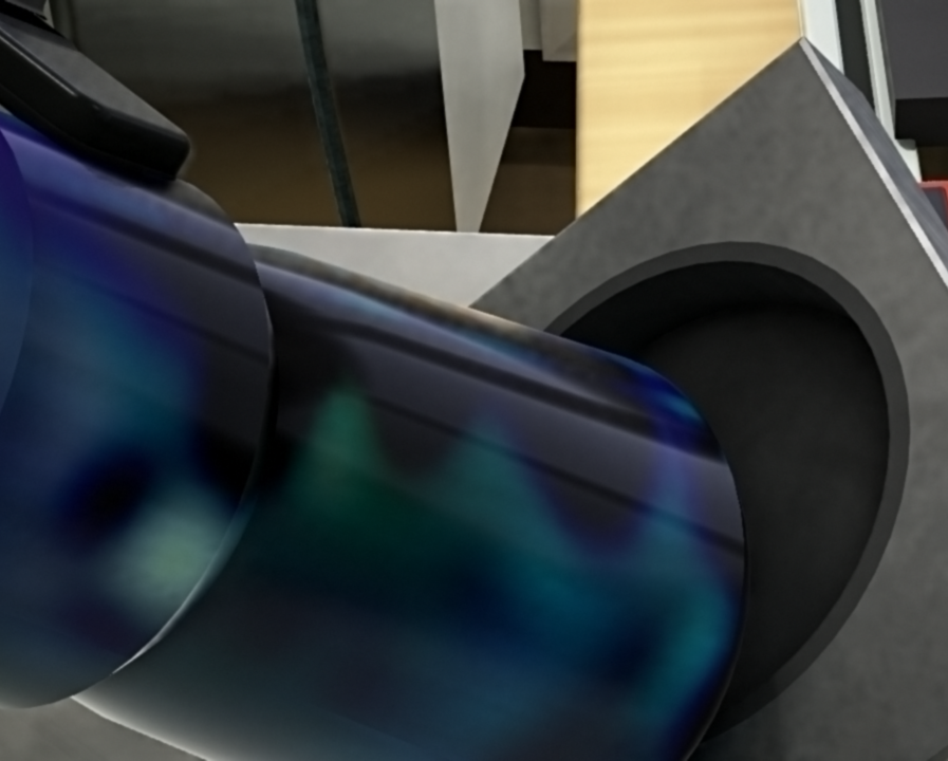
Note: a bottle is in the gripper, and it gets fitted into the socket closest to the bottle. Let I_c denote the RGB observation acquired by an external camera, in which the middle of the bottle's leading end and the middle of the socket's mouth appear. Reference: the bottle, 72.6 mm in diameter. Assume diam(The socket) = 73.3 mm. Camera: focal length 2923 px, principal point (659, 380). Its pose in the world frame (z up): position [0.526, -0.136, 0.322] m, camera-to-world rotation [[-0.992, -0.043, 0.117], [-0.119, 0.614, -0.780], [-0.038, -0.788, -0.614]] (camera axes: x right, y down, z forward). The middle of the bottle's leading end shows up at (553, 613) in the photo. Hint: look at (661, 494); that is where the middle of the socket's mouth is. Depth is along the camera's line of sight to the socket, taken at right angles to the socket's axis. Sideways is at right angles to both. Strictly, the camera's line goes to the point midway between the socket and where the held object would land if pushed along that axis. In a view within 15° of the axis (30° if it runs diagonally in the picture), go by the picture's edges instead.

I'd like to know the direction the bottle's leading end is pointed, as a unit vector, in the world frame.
[-0.52, -0.48, -0.71]

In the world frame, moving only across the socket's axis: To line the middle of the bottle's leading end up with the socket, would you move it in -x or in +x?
-x

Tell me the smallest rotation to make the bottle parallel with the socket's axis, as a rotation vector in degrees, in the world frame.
[6, -4, -2]
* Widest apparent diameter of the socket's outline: 521 px
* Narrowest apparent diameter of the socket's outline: 386 px
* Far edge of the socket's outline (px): (505, 396)
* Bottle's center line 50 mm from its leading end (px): (303, 521)
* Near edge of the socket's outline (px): (836, 604)
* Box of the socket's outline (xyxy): [451, 261, 887, 742]
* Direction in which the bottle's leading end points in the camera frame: [0.60, 0.29, 0.75]
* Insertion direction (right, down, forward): [0.55, 0.41, 0.73]
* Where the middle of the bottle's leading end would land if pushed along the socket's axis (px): (580, 629)
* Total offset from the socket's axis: 22.1 mm
